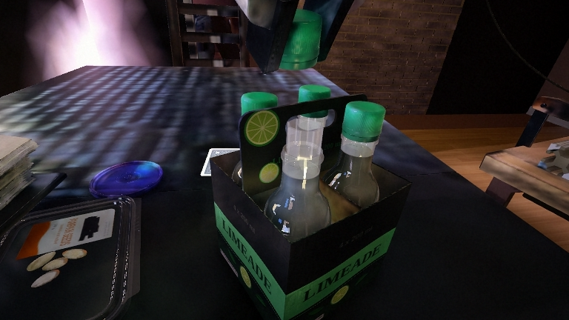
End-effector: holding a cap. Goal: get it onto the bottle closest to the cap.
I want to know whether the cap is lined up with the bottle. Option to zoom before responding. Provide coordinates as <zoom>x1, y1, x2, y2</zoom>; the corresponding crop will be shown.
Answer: <zoom>180, 10, 370, 200</zoom>
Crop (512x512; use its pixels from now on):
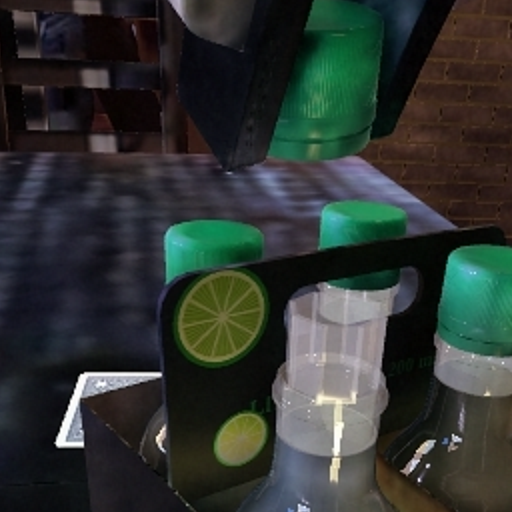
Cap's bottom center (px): (302,133)
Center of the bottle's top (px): (337,308)
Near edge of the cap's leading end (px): (298,161)
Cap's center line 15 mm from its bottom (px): (307,47)
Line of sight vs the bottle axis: 68°
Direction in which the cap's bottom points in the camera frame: [-0.04, 0.73, 0.68]
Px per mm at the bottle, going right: 4.8
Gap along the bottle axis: 33.4 mm
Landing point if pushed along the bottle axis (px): (293,299)
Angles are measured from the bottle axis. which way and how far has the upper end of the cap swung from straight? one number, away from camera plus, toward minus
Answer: -13°
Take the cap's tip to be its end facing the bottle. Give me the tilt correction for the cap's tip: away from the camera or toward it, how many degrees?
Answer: Toward the camera, 13°
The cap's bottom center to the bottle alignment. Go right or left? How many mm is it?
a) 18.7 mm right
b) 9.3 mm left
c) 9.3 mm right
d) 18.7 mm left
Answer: c
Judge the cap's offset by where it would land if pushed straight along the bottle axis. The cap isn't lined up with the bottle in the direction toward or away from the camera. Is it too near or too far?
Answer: Too far
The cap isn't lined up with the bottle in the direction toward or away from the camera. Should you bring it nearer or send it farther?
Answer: Nearer
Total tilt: 13°
